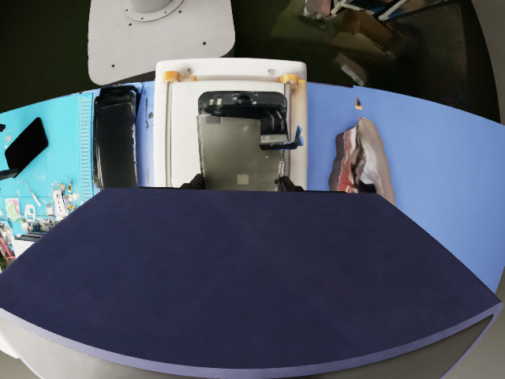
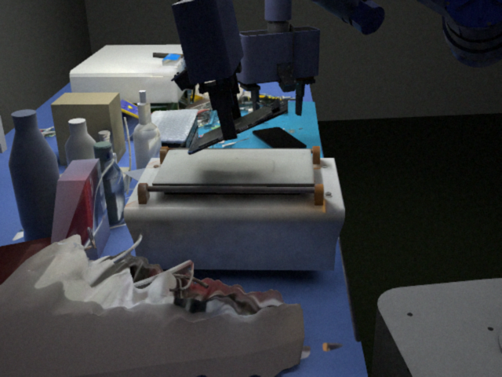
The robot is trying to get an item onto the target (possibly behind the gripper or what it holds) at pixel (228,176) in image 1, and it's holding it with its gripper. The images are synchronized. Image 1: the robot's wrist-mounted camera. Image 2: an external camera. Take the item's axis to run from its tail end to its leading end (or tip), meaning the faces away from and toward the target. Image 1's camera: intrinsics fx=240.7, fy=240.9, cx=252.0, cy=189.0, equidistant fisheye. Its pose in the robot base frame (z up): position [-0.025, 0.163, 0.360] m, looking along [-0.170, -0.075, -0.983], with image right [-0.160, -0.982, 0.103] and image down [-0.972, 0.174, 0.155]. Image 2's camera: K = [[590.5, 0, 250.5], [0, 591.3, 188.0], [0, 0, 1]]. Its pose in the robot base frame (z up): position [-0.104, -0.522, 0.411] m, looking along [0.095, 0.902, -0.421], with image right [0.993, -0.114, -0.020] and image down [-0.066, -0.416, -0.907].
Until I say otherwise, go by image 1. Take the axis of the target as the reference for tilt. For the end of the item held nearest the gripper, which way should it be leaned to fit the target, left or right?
right
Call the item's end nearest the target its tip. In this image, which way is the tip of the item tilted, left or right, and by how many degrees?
Right, 4 degrees
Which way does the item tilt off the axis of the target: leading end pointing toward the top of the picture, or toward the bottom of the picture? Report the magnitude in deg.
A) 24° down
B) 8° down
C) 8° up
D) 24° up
D
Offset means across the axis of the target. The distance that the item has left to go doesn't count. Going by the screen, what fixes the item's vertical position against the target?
Bring it lower
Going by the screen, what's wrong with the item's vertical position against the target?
It's high
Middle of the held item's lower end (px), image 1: (242, 176)
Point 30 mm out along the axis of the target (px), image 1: (228, 180)
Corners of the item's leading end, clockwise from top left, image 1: (197, 90), (287, 92), (273, 237), (209, 237)
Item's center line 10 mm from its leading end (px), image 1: (241, 183)
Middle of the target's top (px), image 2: (236, 165)
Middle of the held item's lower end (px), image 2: (238, 128)
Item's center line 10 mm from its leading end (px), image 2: (235, 120)
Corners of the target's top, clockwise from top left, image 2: (168, 149), (311, 148), (315, 183), (151, 183)
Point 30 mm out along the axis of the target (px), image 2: (235, 142)
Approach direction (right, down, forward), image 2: [0.02, 0.91, 0.42]
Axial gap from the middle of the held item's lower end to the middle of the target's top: 52.8 mm
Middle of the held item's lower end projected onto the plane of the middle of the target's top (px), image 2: (240, 168)
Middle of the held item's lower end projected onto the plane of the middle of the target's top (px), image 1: (238, 171)
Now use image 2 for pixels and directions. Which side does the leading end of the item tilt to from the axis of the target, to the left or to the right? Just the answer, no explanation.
Right
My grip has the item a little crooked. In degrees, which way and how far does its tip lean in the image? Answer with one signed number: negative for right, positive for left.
-24°
